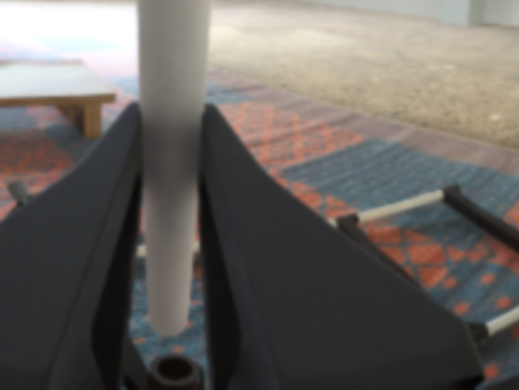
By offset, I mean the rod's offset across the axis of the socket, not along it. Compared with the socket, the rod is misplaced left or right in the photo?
Left

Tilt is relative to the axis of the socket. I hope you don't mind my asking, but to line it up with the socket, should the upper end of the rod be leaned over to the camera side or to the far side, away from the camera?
Far side

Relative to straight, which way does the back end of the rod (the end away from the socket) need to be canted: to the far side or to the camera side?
Far side

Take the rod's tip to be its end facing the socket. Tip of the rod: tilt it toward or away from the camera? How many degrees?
Toward, 24°

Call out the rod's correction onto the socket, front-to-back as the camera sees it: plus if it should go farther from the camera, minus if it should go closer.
+4 mm

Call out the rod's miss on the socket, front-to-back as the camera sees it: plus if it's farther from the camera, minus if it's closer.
-4 mm
